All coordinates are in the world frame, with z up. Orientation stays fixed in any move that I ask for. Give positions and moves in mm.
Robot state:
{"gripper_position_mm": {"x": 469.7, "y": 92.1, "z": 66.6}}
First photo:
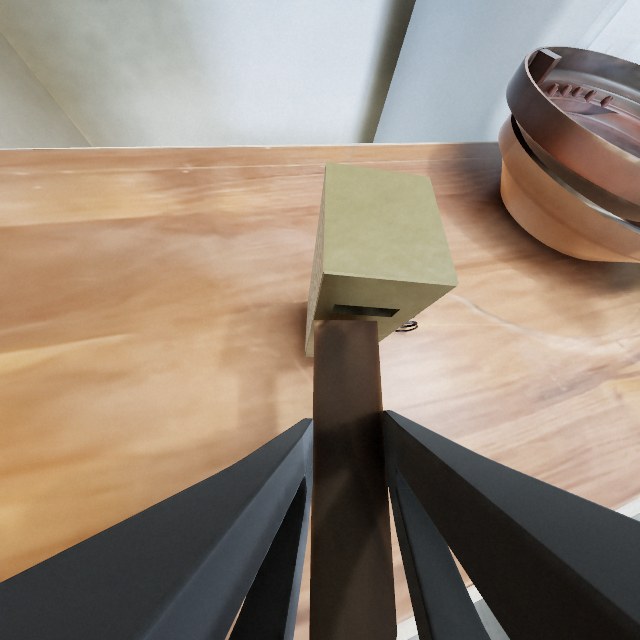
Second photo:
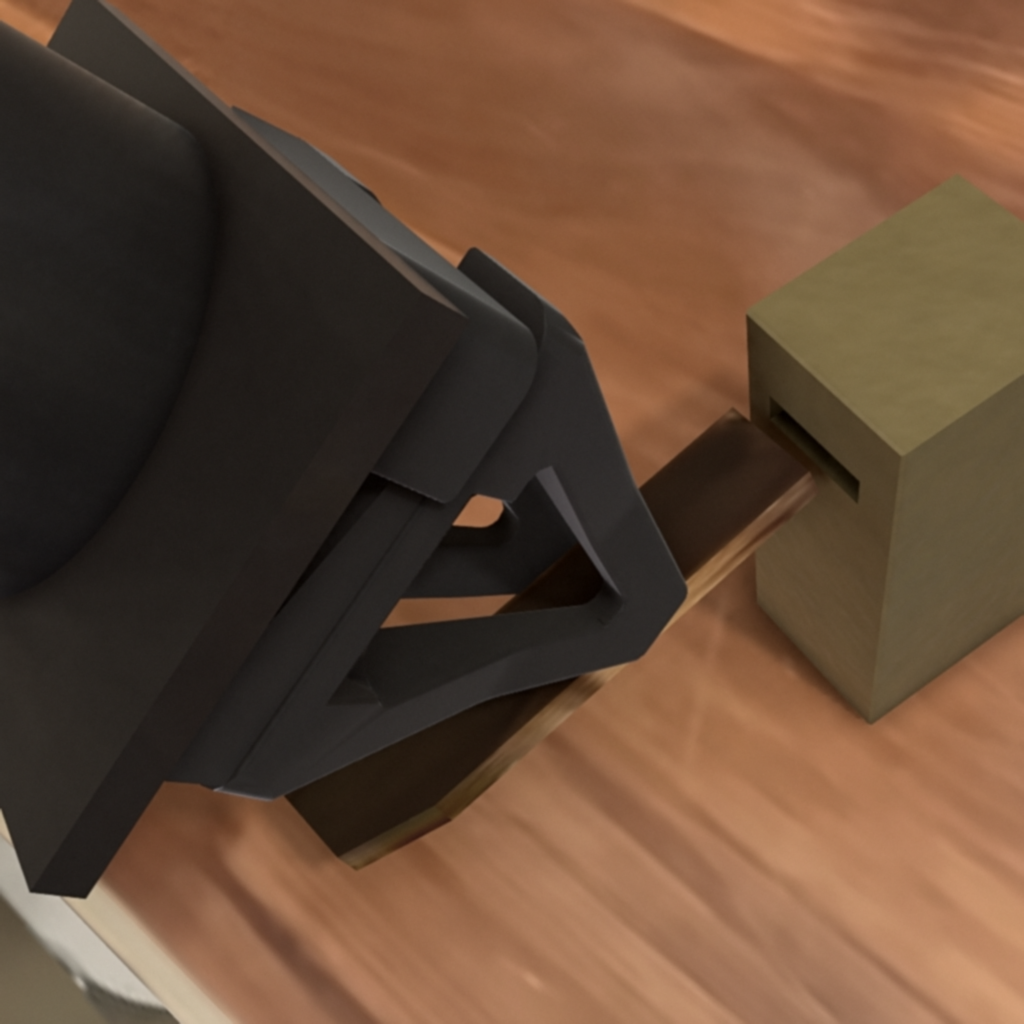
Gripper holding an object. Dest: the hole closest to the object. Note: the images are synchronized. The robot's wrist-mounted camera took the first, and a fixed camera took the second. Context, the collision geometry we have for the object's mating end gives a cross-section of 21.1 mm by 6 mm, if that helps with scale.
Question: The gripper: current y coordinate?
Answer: 92.1 mm
